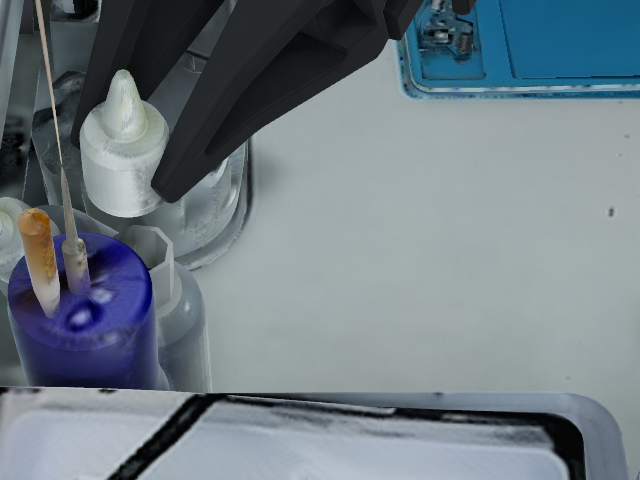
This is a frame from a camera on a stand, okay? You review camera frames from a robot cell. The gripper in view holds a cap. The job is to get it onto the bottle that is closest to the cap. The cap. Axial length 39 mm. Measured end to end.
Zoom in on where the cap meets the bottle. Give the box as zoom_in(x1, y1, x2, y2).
zoom_in(20, 0, 400, 380)
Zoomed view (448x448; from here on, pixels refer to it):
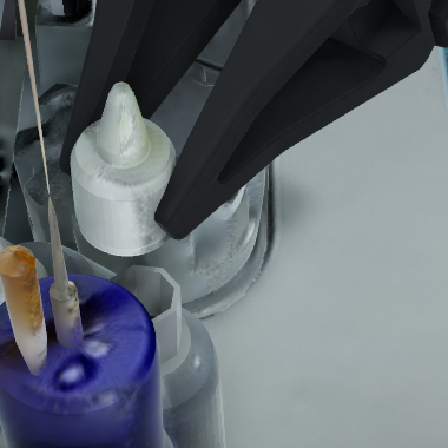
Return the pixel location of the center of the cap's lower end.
(128, 215)
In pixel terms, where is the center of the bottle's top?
(143, 294)
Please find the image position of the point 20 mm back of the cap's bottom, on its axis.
(125, 155)
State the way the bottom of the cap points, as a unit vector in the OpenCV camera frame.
[-0.07, 0.61, 0.79]
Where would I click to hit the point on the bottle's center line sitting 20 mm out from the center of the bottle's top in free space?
(140, 242)
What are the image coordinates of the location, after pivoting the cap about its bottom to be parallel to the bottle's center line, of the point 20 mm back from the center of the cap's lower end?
(124, 155)
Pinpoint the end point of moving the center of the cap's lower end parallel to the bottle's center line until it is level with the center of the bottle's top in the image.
(133, 305)
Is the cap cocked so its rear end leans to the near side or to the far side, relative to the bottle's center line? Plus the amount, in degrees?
1 degree to the far side
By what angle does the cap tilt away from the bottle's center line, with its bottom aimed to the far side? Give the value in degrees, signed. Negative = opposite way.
-1
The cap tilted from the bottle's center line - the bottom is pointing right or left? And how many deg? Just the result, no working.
1 degree left
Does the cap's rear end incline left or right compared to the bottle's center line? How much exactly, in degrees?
1 degree right
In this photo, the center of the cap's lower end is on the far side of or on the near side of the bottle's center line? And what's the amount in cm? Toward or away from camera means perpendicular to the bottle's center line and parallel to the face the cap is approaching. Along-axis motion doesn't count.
0.29 cm to the near side
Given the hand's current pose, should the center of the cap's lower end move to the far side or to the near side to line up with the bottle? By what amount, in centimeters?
0.29 cm to the far side
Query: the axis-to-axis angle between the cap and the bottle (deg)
1
